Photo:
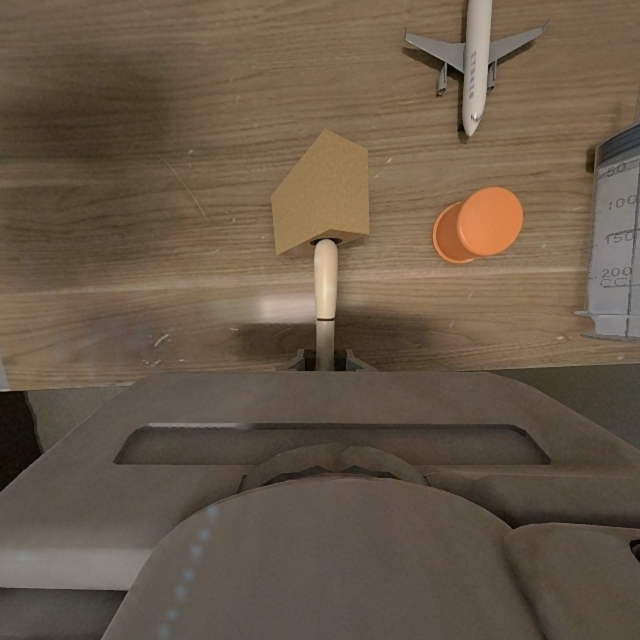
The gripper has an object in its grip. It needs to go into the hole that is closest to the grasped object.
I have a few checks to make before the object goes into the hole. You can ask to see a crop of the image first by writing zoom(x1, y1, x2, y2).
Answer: zoom(250, 210, 380, 340)
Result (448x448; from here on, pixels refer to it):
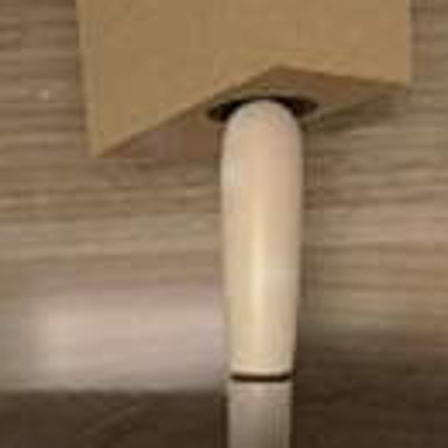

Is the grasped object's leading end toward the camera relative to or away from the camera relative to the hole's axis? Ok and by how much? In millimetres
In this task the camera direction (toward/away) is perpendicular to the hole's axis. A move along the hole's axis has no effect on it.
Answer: Unclear from this view: somewhere between 21 mm toward and 7 mm toward. A closer look or another angle would help.

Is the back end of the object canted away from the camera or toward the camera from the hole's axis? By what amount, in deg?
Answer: 1.3 degrees away

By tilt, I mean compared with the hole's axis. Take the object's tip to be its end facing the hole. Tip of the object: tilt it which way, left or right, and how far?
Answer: 3.9° to the left

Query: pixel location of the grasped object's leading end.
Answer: (263, 102)

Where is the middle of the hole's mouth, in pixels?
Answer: (261, 111)

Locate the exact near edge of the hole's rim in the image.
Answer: (261, 98)

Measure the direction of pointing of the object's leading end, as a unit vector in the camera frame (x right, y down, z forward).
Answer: [0.01, -0.99, -0.17]

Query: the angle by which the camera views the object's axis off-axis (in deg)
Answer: 77.6

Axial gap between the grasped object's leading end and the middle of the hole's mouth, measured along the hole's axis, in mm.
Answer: 2 mm

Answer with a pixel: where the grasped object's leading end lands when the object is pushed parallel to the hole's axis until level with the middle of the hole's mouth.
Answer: (262, 93)

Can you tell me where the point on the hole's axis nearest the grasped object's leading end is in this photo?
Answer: (262, 118)
